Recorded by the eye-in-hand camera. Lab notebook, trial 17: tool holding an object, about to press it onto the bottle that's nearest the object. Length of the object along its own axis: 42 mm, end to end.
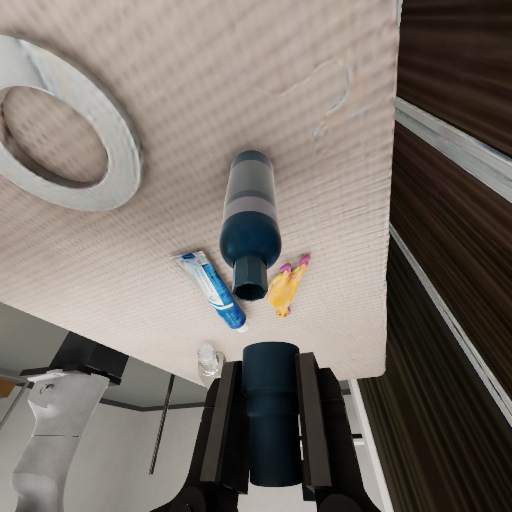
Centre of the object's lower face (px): (270, 348)
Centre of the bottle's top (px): (249, 292)
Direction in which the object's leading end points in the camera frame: [-0.03, -0.79, 0.61]
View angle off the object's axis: 75°
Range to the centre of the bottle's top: 11.7 cm
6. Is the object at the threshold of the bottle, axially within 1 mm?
No
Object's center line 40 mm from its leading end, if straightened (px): (277, 476)
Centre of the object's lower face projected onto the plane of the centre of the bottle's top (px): (267, 294)
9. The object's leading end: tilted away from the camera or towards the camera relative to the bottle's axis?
Towards
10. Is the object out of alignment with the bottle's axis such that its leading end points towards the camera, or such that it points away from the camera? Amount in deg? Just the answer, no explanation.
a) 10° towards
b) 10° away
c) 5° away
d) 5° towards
d
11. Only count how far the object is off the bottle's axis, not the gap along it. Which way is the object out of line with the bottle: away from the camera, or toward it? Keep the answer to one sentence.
It is out of line away from the camera.
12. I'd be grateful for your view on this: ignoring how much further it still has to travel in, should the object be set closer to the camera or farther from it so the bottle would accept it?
closer
